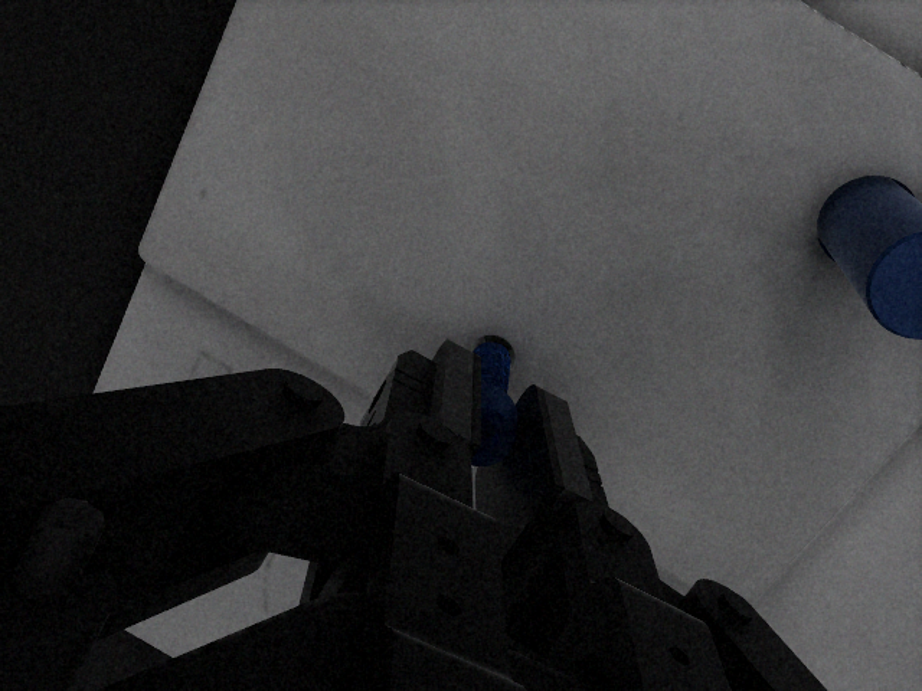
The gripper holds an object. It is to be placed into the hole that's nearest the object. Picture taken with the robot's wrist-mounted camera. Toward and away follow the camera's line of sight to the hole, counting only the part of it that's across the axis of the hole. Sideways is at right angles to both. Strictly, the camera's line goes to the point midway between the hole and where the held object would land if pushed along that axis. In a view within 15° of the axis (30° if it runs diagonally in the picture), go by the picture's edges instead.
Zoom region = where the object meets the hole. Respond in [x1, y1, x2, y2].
[400, 290, 550, 440]
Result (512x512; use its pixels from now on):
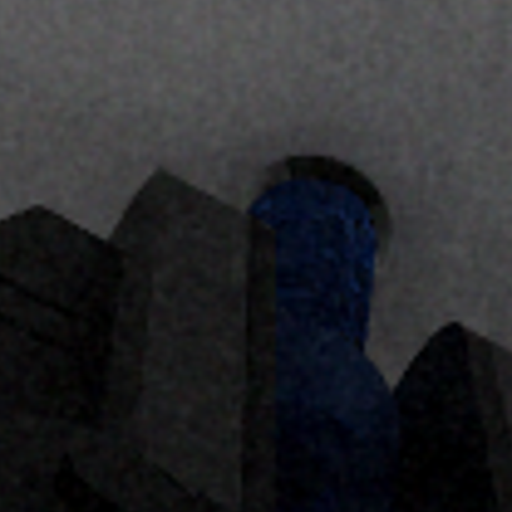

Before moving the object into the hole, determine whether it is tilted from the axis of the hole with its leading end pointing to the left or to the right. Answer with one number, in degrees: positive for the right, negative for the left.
-7

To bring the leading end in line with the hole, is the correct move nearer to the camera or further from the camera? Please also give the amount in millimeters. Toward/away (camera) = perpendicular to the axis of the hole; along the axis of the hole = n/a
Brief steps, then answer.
Leading end at (308, 238), hole at (313, 227)
Gap along the axis ≈ 1.6 mm
Pushed straight in, it lands at (313, 228)
Its miss has a component of 0.7 px further from the camera
Scale that way ≈ 15.3 px/mm
Offset = 0.7 / 15.3 = 0.0 mm
=> 0.0 mm

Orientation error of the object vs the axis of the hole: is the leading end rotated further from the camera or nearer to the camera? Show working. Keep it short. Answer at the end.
If it were straight, the object would be seen about 24° from end-on
It's seen about 29° from end-on
Its back end leans 29 - 24 = 5° further from the camera, so its leading end points nearer to the camera
=> nearer

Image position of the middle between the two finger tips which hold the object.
(264, 472)

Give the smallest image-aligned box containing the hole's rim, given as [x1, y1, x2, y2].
[238, 157, 388, 296]

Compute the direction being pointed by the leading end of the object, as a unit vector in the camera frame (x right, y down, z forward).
[0.10, -0.46, 0.88]

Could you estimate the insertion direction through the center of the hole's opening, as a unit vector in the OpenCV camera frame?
[0.19, -0.36, 0.91]

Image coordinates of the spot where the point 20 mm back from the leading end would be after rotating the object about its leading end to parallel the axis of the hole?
(247, 380)
